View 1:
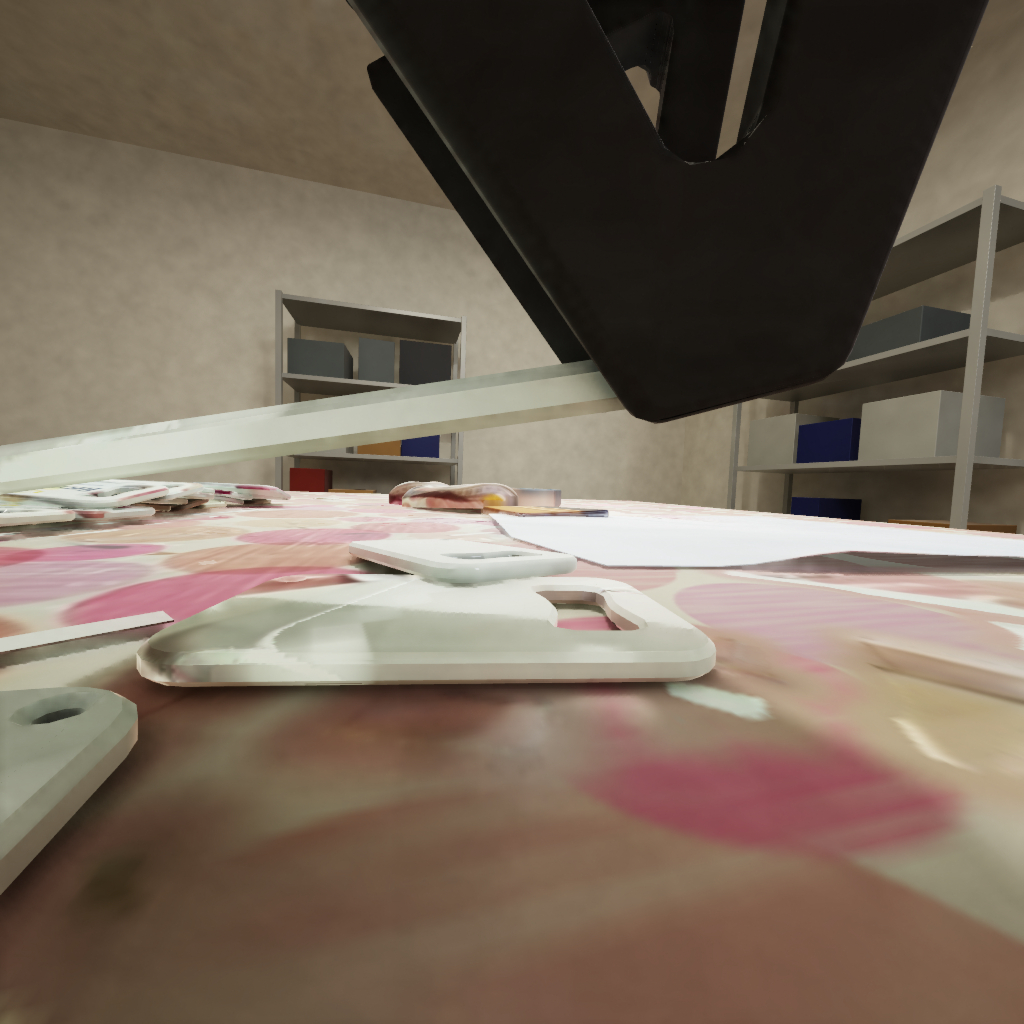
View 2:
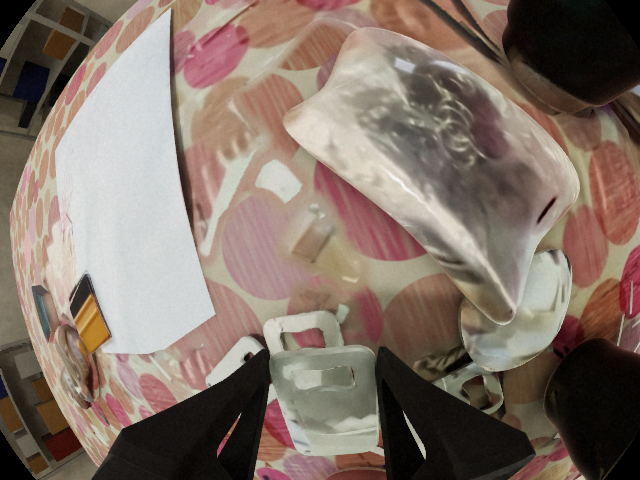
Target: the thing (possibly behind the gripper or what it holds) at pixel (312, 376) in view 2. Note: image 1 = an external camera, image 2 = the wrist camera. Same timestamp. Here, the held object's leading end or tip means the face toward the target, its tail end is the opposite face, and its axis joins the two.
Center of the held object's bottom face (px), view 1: (415, 434)
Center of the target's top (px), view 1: (452, 602)
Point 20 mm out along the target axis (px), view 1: (455, 497)
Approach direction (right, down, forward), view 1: [-0.03, 1.00, 0.06]
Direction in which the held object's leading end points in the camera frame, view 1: [0.13, 0.97, 0.22]
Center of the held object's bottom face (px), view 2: (330, 409)
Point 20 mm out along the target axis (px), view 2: (303, 394)
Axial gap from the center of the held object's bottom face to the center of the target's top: 29.4 mm
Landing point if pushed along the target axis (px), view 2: (339, 380)
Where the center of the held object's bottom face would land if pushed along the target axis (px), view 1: (411, 633)

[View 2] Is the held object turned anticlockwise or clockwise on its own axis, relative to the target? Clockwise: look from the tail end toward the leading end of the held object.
Clockwise

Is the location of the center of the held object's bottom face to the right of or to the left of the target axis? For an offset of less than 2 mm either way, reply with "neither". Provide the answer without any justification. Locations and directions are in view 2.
Right

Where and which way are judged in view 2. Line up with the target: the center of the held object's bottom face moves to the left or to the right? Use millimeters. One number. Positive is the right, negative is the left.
-16.8

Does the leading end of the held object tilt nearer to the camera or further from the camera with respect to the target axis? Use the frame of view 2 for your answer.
Nearer

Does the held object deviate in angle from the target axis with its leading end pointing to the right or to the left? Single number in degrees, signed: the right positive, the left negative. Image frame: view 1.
+11.2

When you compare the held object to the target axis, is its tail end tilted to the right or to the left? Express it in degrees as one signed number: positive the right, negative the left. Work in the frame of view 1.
-11.2
